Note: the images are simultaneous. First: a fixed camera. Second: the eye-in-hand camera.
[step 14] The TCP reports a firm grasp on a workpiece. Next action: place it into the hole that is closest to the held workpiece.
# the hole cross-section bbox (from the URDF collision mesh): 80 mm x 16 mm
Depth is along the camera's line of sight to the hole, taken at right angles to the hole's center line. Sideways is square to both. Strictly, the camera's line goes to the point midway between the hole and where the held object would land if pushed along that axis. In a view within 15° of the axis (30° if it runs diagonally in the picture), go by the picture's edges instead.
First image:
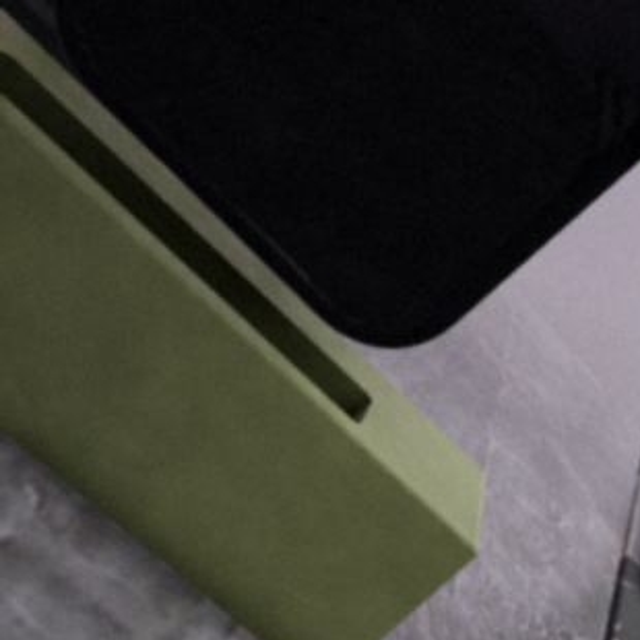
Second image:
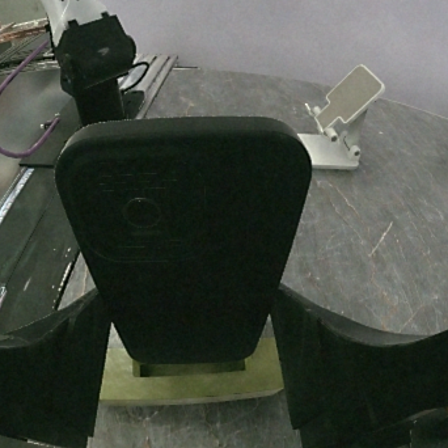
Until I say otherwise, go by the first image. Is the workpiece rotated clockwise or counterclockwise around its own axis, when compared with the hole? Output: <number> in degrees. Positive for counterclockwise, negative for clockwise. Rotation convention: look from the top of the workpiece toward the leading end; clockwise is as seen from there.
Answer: -2
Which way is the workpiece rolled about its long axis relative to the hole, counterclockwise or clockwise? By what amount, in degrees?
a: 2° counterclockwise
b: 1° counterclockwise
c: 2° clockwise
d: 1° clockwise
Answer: c
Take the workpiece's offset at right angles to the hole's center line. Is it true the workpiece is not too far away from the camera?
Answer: Yes
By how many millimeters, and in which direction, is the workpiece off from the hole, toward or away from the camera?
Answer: 2.8 mm toward the camera
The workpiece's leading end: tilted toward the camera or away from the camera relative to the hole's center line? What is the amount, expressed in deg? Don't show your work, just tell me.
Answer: 7° away
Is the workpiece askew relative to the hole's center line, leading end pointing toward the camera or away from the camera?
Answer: away
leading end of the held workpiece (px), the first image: (223, 206)
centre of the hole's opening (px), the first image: (187, 243)
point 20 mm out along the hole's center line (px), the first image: (274, 161)
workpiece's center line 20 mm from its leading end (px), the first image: (308, 122)
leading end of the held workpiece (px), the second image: (191, 355)
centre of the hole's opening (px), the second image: (192, 363)
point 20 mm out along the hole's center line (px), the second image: (191, 356)
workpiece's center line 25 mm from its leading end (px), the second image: (191, 339)
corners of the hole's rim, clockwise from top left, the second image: (132, 354), (250, 346), (253, 369), (132, 377)
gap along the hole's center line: 9.4 mm
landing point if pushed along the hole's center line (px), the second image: (192, 359)
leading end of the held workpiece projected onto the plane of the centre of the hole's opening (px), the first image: (181, 245)
